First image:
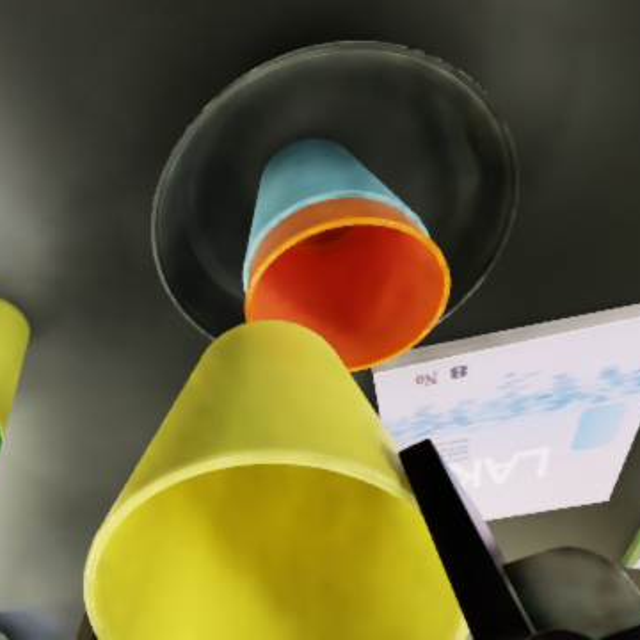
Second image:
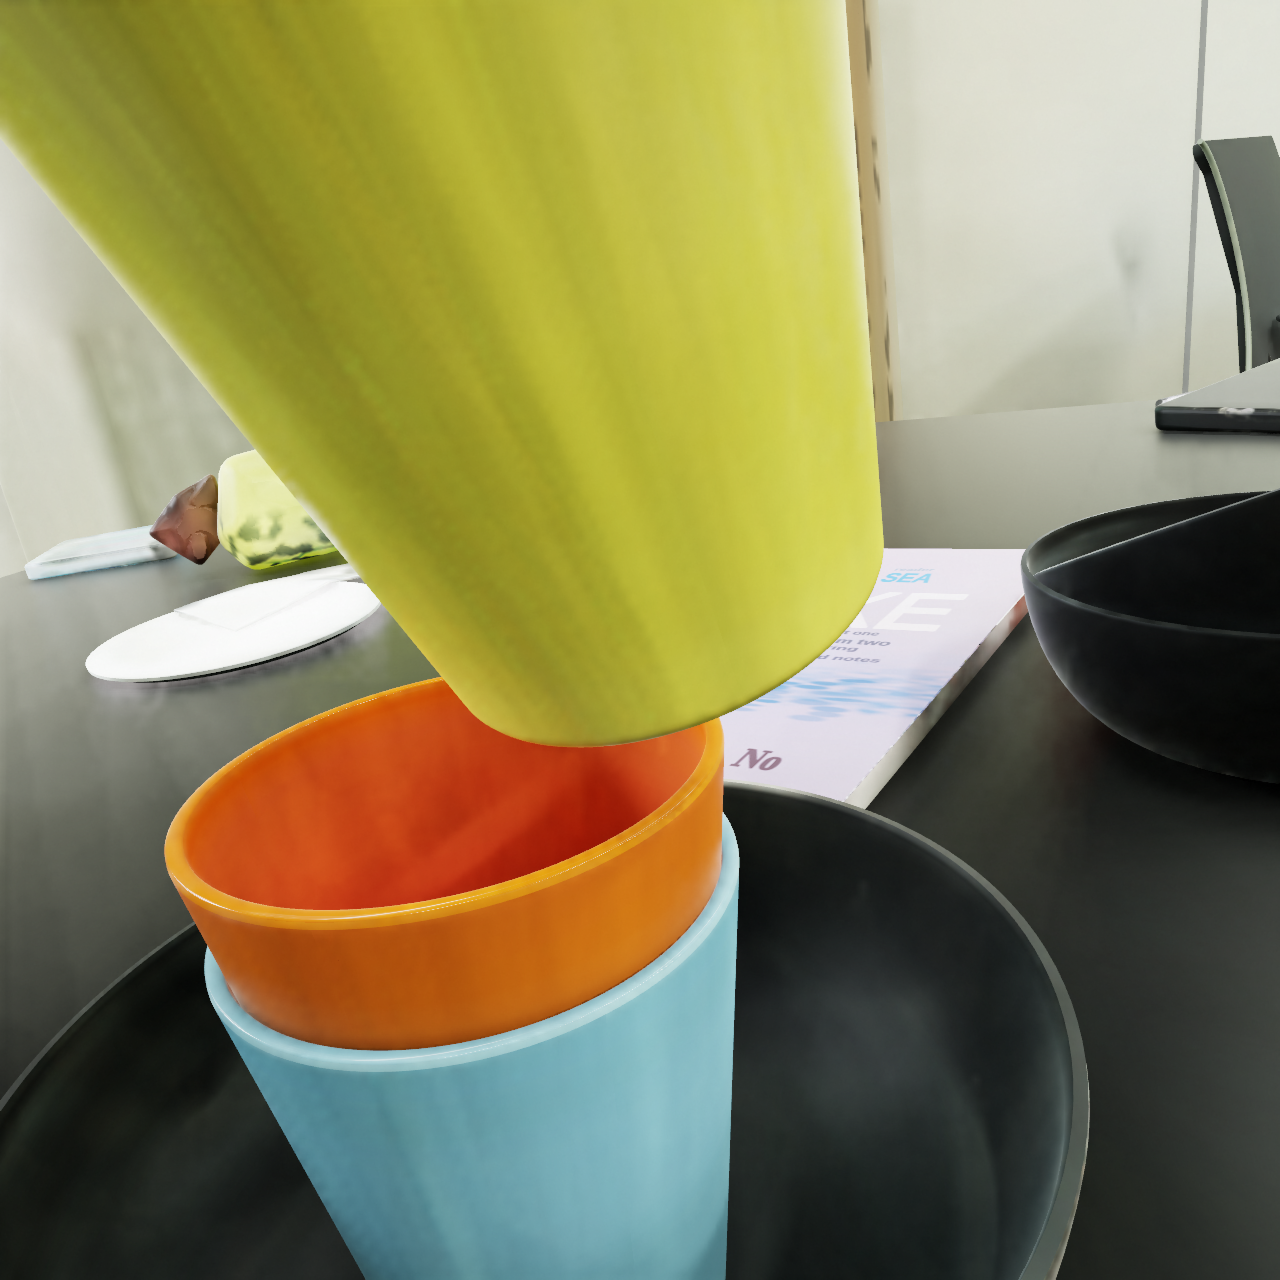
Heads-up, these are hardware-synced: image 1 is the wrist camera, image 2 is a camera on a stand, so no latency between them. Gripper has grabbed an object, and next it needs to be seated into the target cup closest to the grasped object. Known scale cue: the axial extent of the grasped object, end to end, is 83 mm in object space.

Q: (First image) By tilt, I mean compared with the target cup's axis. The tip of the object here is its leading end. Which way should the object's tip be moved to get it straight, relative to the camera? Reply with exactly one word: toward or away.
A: toward
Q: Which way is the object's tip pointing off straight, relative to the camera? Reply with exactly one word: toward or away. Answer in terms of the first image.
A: away
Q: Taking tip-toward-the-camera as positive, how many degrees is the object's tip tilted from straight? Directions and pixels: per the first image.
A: -19 degrees
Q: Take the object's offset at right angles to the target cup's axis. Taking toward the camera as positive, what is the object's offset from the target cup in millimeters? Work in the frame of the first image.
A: -11.1 mm
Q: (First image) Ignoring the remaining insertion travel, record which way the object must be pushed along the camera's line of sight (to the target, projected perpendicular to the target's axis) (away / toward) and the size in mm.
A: Toward, 11.1 mm
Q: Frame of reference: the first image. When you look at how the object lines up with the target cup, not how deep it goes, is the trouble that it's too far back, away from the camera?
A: Yes
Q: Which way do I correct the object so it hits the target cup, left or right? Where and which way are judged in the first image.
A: right
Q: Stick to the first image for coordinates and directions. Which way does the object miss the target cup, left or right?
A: left
